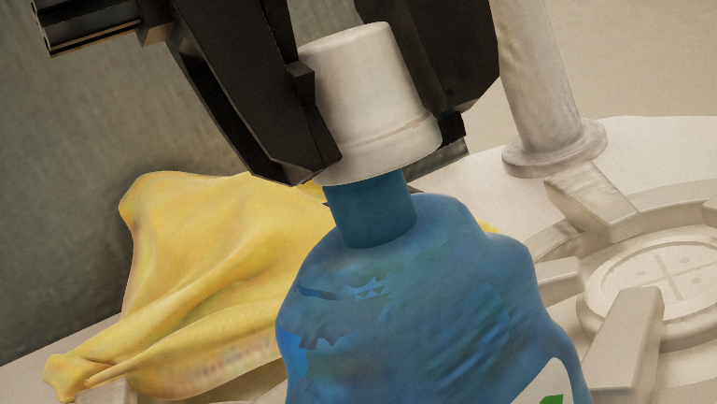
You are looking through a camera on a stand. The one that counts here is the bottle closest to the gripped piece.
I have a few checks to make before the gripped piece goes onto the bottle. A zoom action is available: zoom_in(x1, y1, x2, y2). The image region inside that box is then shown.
zoom_in(240, 10, 540, 310)
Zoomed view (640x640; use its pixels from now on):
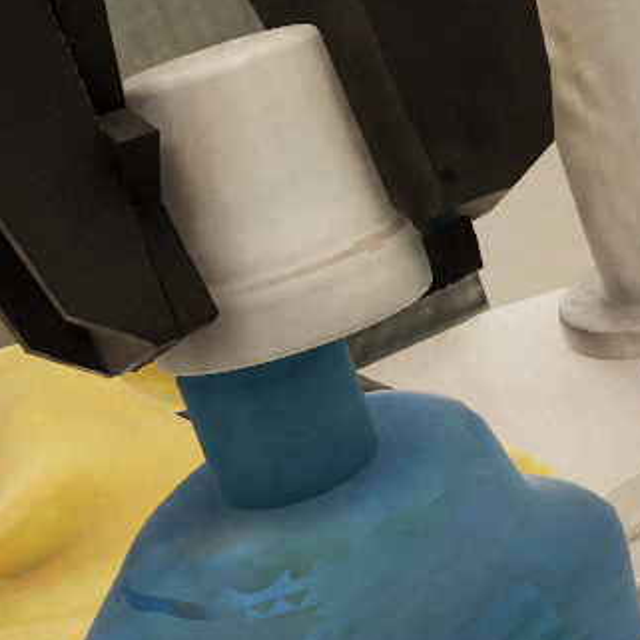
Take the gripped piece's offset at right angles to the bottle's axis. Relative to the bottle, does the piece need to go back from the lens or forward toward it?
Back from the lens, 7.6 mm.
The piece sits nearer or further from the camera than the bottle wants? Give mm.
Nearer, 7.6 mm.
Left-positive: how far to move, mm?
3.9 mm
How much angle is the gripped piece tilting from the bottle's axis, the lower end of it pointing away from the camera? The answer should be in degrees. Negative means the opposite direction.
-10
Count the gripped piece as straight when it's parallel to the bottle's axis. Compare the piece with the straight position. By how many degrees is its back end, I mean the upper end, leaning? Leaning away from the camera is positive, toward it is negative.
+10°
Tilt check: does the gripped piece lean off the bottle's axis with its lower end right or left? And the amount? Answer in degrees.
left, 1°
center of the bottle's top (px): (255, 346)
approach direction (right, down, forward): [0.32, 0.87, 0.38]
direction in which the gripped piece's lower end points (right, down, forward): [0.31, 0.93, 0.21]
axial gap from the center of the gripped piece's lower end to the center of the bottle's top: 3.5 mm
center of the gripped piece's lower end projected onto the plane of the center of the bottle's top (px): (308, 361)
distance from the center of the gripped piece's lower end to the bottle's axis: 8.5 mm
